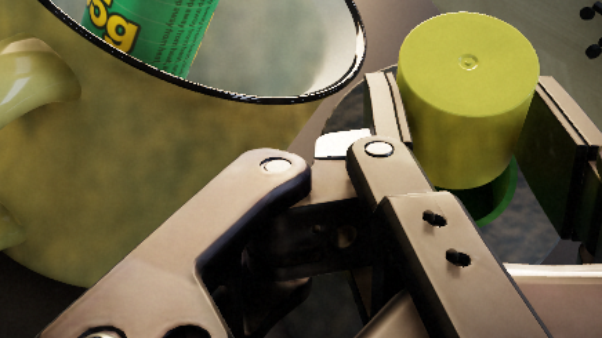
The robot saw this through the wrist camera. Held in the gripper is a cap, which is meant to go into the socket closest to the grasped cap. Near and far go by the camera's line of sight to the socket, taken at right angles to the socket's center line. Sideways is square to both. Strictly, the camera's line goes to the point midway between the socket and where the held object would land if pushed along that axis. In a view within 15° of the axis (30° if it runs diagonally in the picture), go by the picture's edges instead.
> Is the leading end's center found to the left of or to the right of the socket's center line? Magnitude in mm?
left, 1.0 mm
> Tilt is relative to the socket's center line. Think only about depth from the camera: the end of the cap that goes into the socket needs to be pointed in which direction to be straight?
Away from the camera
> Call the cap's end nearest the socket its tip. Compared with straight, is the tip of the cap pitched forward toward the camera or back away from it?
The tip is pitched forward toward the camera.
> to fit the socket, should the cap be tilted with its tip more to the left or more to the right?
left
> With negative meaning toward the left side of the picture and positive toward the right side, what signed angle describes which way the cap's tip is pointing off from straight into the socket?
+6°
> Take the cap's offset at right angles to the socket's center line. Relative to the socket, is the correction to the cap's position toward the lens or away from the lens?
Toward the lens
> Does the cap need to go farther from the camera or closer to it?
Closer to the camera, by 2.1 mm.
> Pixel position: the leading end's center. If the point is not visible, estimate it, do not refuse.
[451, 137]
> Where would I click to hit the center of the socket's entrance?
[444, 164]
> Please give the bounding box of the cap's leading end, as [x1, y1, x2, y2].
[390, 89, 513, 189]
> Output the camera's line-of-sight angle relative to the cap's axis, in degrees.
35°
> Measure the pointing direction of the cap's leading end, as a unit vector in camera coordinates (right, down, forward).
[0.06, 0.58, 0.81]
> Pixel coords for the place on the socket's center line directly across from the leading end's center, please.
[452, 145]
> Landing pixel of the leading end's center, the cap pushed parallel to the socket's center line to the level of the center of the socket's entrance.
[443, 156]
